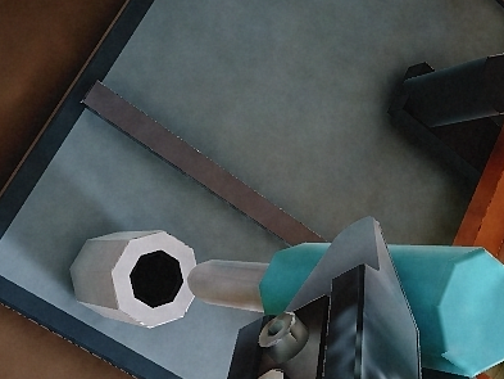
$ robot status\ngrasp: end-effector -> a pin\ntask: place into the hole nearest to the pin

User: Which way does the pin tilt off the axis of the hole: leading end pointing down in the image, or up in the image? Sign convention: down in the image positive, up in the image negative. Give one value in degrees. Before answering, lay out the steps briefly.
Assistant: Leading end at [196, 279]
50 mm back along its center line: [328, 294]
If it were straight, that would be at [310, 290]
The difference has a component of 2.2 px down in the image
At about 5.72 px/mm, that's 2.2 / 5.72 = 0.4 mm
Its rear end leans asin(0.4 / 50) = 0° that way
So: 0
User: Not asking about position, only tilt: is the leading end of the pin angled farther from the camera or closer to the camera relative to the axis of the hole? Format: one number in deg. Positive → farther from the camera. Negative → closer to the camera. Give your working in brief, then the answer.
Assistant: If it were straight, the pin would be seen about 24° from end-on
It's seen about 28° from end-on
Its rear end leans 28 - 24 = 4° farther from the camera, so its leading end points closer to the camera
So: -4
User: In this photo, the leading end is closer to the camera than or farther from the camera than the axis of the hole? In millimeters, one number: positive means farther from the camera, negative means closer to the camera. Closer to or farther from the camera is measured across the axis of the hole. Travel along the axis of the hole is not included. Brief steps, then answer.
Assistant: Leading end at [196, 279], hole at [156, 278]
Gap along the axis ≈ 15.3 mm
Pushed straight in, it lands at [171, 277]
Its miss has a component of 14.5 px farther from the camera
Scale that way ≈ 3.83 px/mm
Offset = 14.5 / 3.83 = 3.8 mm
So: 3.8
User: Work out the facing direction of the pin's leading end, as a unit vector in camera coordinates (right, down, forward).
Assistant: [-0.55, 0.07, 0.83]
